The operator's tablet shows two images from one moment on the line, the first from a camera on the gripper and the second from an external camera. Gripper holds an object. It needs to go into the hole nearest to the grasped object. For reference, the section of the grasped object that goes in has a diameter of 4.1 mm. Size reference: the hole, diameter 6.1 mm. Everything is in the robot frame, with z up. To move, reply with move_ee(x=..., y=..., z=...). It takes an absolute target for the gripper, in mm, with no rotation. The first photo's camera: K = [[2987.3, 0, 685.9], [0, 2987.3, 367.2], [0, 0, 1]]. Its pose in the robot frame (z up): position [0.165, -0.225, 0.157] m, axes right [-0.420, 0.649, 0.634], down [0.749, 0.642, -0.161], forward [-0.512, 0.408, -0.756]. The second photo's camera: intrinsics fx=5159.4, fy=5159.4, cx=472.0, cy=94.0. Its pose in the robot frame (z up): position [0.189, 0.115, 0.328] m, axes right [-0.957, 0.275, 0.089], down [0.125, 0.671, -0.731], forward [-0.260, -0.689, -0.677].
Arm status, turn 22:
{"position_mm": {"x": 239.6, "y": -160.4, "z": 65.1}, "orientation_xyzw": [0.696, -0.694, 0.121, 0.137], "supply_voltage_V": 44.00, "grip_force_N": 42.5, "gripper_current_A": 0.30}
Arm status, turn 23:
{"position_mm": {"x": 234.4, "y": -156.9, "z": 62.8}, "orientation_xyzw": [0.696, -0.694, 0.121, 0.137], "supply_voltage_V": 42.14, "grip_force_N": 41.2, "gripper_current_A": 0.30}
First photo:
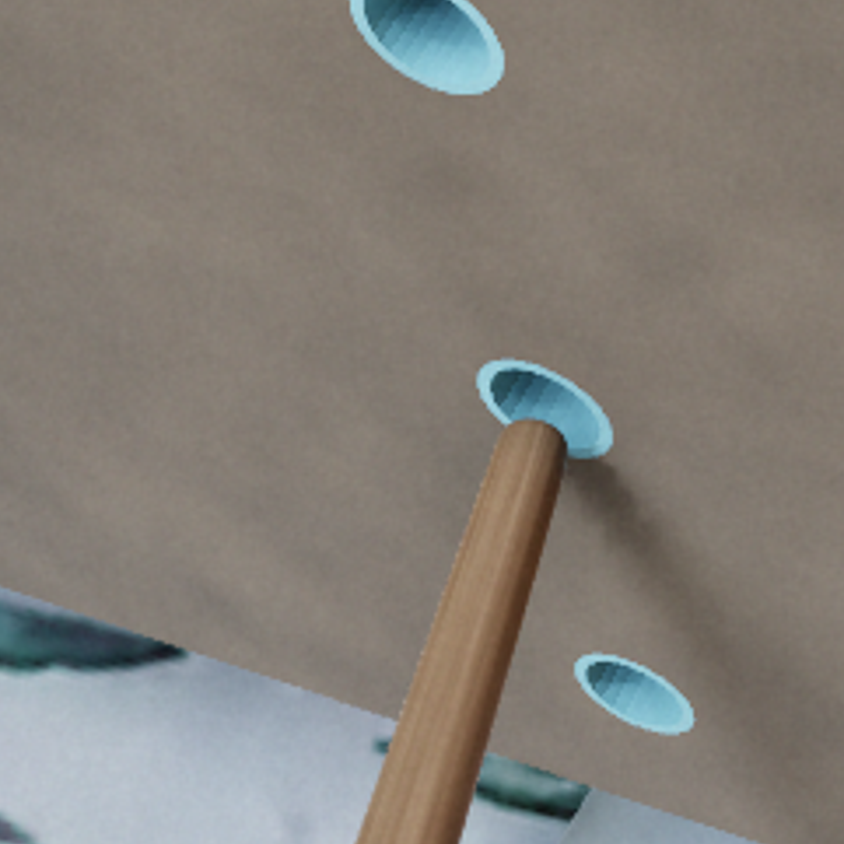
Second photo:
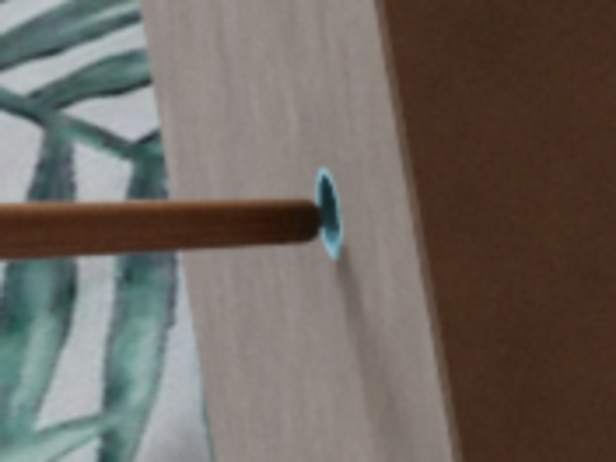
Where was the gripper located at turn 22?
{"x": 239.6, "y": -160.4, "z": 65.1}
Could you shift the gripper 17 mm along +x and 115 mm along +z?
move_ee(x=251.4, y=-156.9, z=177.8)
